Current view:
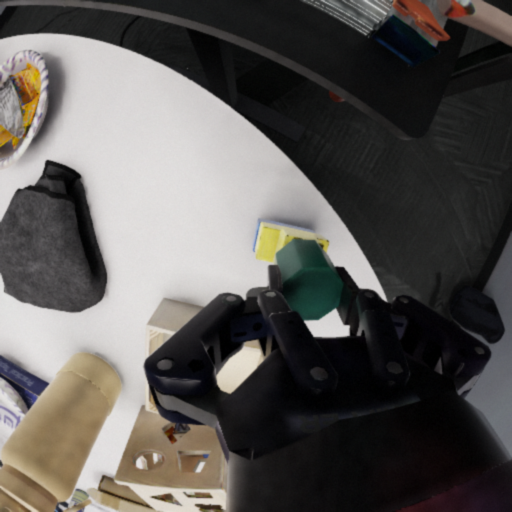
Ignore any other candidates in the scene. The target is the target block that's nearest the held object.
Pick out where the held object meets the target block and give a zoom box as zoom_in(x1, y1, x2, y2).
zoom_in(210, 200, 320, 310)
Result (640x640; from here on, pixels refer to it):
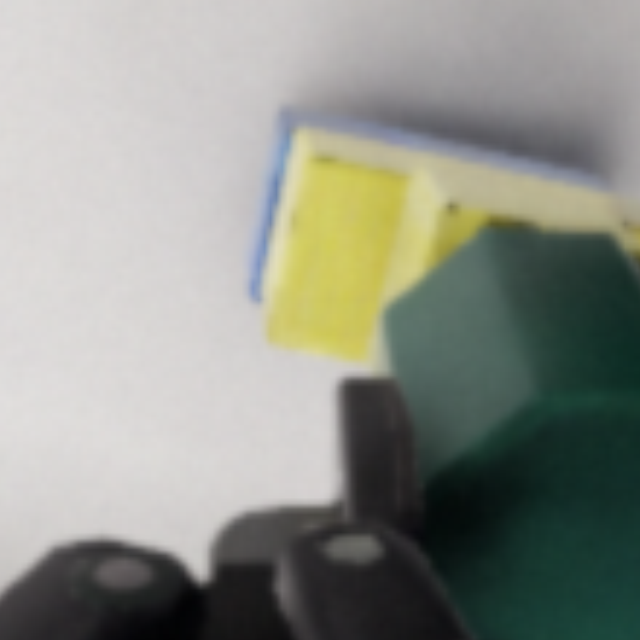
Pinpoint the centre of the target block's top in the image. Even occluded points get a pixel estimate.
(525, 341)
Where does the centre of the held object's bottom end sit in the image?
(527, 370)
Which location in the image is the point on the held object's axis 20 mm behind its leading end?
(555, 455)
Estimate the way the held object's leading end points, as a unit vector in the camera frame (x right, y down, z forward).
[-0.01, -0.44, 0.90]
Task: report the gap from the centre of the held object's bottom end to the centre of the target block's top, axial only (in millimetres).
11.0 mm
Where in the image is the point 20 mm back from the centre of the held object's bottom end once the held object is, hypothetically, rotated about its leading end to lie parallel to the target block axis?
(562, 427)
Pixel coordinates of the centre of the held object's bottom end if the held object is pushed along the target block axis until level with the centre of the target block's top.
(510, 344)
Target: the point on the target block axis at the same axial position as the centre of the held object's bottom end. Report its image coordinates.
(543, 367)
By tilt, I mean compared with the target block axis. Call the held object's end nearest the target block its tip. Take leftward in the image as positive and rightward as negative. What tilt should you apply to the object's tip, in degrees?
2°
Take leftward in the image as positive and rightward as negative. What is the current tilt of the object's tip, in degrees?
-2°
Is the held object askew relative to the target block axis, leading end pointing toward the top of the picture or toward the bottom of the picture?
up
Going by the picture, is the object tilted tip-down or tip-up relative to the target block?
tip-up
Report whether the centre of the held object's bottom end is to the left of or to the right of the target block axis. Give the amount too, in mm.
left, 2.0 mm
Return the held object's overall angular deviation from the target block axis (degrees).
10 degrees
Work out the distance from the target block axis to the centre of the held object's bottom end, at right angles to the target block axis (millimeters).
2.0 mm
